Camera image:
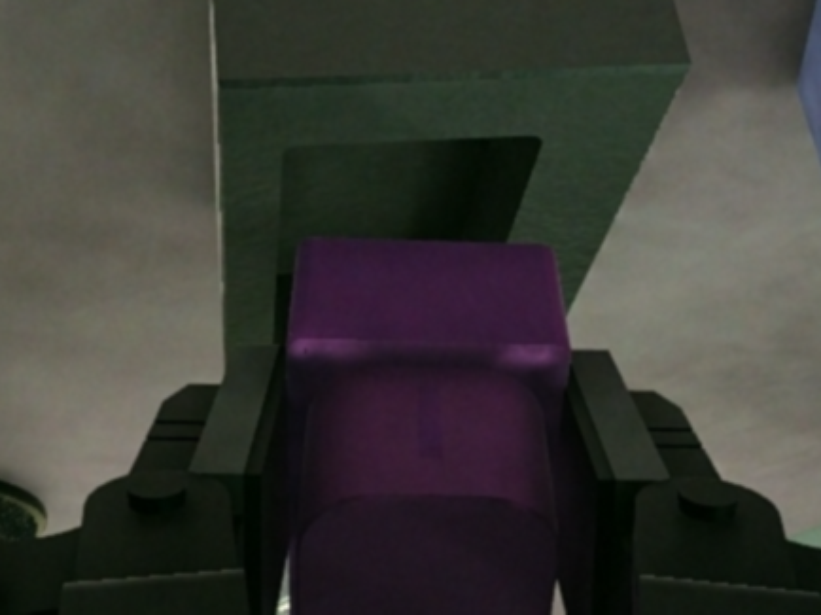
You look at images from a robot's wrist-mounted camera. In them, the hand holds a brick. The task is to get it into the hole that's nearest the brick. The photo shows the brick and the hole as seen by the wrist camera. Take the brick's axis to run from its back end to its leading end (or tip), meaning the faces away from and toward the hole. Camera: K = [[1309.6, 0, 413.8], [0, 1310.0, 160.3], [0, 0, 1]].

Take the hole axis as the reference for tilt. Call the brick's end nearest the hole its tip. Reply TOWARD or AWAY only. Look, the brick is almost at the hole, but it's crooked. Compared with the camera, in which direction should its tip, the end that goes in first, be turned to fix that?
TOWARD
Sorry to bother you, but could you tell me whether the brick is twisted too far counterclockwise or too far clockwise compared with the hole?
Counterclockwise
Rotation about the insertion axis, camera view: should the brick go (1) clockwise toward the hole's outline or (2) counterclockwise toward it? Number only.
1
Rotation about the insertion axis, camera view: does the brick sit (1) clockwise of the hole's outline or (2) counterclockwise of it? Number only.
2
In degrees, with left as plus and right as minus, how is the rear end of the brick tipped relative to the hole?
+5°
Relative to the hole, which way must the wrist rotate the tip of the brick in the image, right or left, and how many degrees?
Left, 5 degrees
